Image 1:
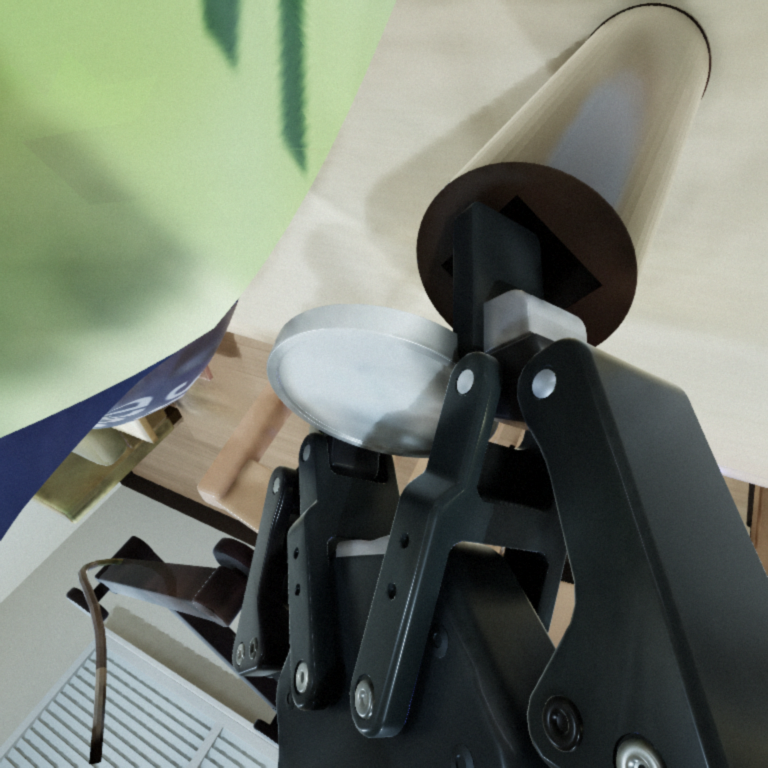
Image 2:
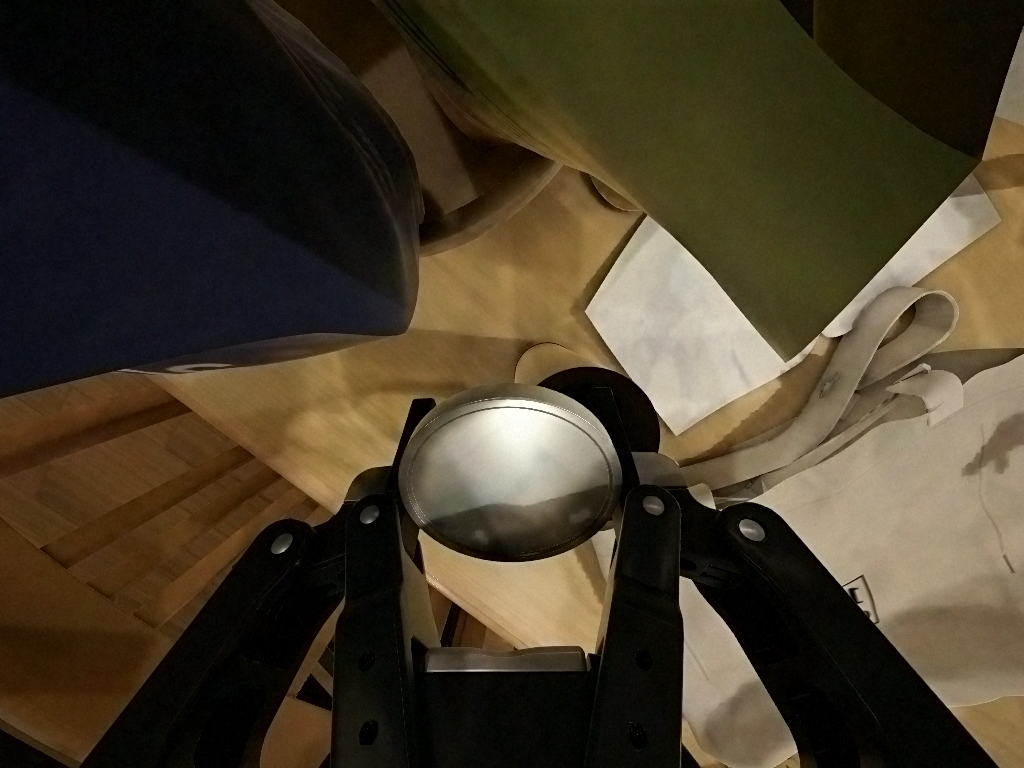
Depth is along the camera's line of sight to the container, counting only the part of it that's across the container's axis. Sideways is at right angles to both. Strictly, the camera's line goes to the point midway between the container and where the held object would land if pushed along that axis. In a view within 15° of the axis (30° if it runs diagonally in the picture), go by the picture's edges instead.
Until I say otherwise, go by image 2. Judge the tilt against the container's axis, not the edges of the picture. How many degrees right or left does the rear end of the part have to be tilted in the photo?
4.2° right.
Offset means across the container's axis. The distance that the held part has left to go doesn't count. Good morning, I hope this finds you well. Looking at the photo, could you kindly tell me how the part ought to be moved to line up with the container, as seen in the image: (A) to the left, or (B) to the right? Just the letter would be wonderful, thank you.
B
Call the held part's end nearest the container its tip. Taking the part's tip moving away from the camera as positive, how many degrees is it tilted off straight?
-17.8°
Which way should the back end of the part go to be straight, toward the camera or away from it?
Toward the camera, by 17.8°.
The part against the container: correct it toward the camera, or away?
away
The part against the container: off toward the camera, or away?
toward the camera
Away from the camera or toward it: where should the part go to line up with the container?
Away from it
